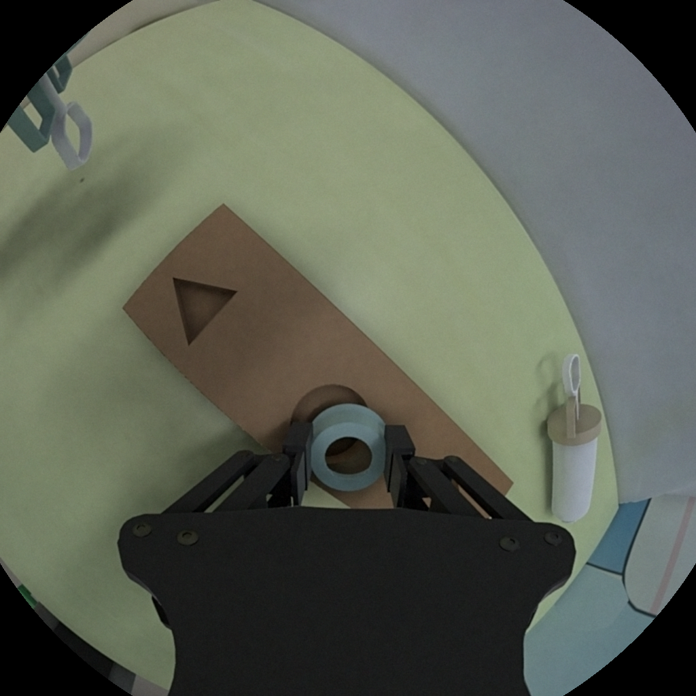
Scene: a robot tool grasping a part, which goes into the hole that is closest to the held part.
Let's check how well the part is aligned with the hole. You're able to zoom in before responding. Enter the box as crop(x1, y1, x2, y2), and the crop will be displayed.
crop(240, 330, 420, 510)
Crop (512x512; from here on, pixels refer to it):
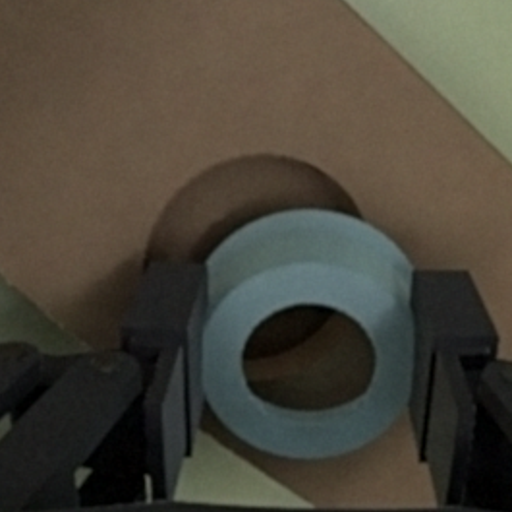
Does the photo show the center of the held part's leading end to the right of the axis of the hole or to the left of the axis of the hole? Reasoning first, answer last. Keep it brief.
Leading end at (307, 323), hole at (261, 270)
Gap along the axis ≈ 6.4 mm
Pushed straight in, it lands at (297, 311)
Its miss has a component of 35.4 px to the right
Scale that way ≈ 6.25 px/mm
Offset = 35.4 / 6.25 = 5.7 mm
So: right
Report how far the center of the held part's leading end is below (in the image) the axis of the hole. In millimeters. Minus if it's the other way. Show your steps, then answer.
Leading end at (307, 323), hole at (261, 270)
Gap along the axis ≈ 6.4 mm
Pushed straight in, it lands at (297, 311)
Its miss has a component of 43.4 px toward the bottom of the picture
Scale that way ≈ 6.12 px/mm
Offset = 43.4 / 6.12 = 7.1 mm
So: +7.1
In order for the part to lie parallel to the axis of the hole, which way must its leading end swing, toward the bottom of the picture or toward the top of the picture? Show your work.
Leading end at (307, 323)
10 mm back along its center line: (308, 349)
If it were straight, that would be at (327, 343)
The difference has a component of 5.1 px toward the bottom of the picture
At about 6.7 px/mm, that's 5.1 / 6.7 = 0.8 mm
Its back end leans asin(0.8 / 10) = 5° that way, so its leading end points toward the top of the picture
So: down
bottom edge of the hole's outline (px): (262, 380)
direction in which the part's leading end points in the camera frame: [-0.01, -0.04, 1.00]
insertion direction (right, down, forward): [-0.26, 0.03, 0.96]
